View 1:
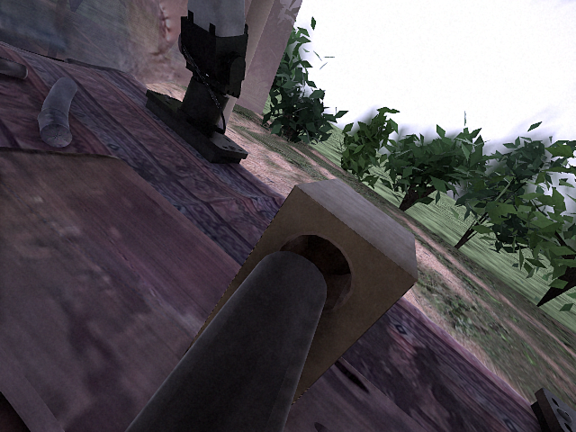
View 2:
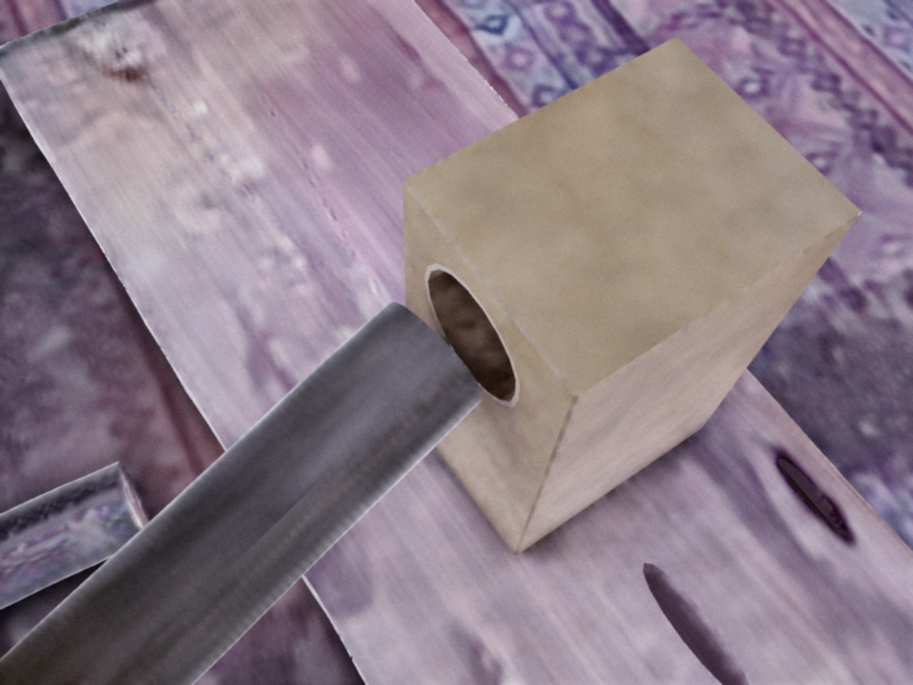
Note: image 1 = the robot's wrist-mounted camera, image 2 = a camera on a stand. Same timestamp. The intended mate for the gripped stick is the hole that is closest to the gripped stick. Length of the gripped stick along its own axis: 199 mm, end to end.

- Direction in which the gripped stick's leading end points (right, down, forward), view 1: [0.31, -0.37, 0.88]
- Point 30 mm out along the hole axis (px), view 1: (267, 321)
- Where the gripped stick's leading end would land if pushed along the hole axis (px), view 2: (459, 337)
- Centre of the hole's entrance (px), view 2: (470, 336)
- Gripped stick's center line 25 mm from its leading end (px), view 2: (326, 455)

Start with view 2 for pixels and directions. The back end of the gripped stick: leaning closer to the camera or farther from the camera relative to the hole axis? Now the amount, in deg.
3 deg farther

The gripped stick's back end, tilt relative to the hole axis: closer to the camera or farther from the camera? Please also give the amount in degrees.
3 deg farther
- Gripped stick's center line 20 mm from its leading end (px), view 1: (264, 332)
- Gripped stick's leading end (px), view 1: (289, 284)
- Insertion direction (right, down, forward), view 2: [0.82, -0.49, 0.29]

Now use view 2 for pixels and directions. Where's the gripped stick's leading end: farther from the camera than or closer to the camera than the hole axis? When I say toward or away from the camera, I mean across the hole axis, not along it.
Farther

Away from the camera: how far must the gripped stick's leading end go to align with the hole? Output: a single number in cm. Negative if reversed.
-0.58

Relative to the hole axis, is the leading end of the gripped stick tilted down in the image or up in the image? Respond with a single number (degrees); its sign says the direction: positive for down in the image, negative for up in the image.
-13

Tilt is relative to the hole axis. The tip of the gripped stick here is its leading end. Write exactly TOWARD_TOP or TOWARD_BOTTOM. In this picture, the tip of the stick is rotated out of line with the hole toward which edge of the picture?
TOWARD_TOP
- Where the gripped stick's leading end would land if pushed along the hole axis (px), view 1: (295, 278)
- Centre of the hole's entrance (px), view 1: (311, 273)
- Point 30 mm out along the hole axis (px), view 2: (313, 429)
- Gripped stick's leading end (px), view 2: (434, 352)
